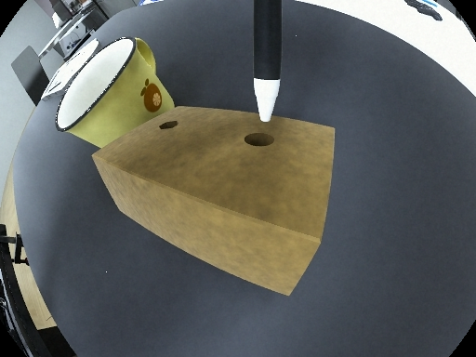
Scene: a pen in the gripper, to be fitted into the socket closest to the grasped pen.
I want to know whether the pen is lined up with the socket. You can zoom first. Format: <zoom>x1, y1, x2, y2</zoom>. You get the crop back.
<zoom>190, 30, 340, 180</zoom>
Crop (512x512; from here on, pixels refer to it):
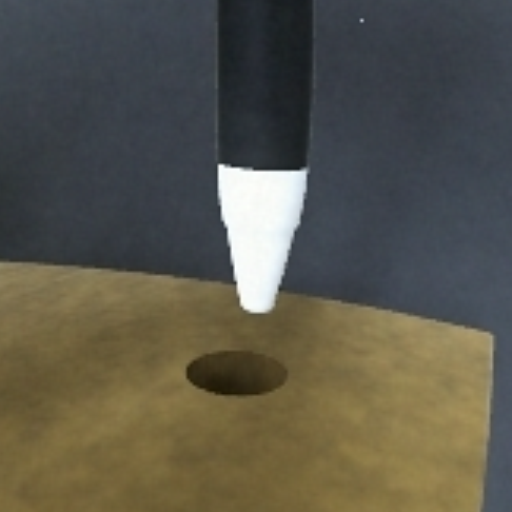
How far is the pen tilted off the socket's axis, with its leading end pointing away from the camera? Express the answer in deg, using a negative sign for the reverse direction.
1
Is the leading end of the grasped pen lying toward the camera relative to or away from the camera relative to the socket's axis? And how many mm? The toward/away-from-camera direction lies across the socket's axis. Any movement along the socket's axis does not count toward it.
3.4 mm away
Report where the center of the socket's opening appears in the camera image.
[236, 371]
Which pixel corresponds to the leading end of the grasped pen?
[256, 307]
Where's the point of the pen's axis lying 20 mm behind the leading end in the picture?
[263, 149]
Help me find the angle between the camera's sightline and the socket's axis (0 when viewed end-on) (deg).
64
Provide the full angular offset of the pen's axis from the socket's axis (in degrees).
1
